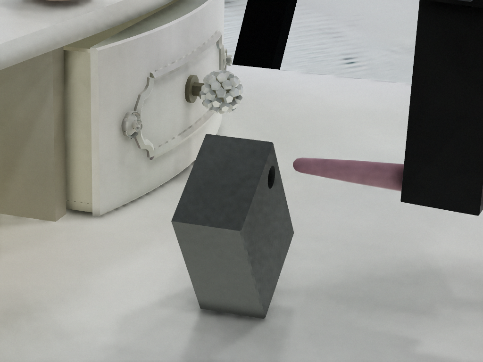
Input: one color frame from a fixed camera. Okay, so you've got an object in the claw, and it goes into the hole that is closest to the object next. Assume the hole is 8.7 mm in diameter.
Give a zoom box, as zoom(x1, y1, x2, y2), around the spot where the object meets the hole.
zoom(240, 110, 370, 240)
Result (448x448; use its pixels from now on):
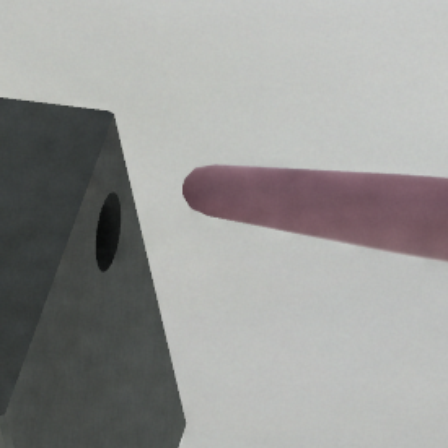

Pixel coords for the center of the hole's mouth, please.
[108, 232]

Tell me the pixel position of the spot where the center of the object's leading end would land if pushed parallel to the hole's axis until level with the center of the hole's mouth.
[128, 179]

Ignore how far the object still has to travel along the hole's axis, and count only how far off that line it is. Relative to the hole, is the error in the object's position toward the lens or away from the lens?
Away from the lens

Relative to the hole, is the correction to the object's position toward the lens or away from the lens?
Toward the lens

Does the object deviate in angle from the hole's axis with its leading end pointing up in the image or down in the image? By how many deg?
0°

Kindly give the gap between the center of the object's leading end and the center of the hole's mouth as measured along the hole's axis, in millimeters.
6.6 mm

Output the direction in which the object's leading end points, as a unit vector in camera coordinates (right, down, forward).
[-0.94, -0.12, 0.33]

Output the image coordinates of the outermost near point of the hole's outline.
[96, 230]

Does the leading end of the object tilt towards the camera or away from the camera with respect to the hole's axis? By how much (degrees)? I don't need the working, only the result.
away, 1°

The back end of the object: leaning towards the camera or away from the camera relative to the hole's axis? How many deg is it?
towards, 1°

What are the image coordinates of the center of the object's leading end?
[185, 186]
